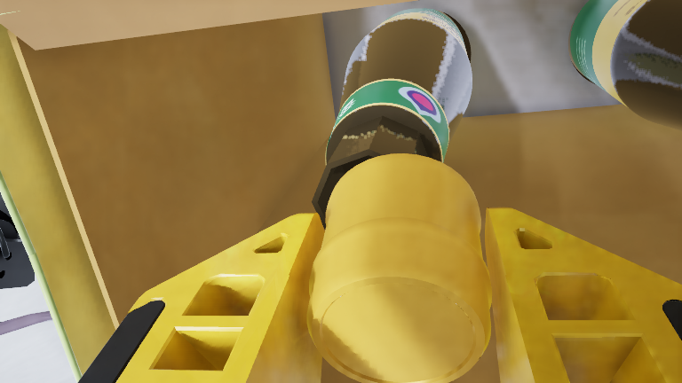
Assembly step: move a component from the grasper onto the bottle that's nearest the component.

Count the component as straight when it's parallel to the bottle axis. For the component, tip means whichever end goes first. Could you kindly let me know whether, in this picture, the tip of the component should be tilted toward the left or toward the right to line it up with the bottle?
The tip should be tilted toward the right.
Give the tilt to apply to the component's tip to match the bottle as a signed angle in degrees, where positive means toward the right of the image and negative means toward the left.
+5°
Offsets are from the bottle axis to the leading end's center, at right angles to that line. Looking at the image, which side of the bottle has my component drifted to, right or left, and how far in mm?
Right, 8.2 mm
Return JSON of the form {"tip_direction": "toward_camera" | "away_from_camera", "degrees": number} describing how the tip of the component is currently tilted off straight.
{"tip_direction": "toward_camera", "degrees": 12}
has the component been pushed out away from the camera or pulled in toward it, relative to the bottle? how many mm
pulled in toward the camera, 2.8 mm
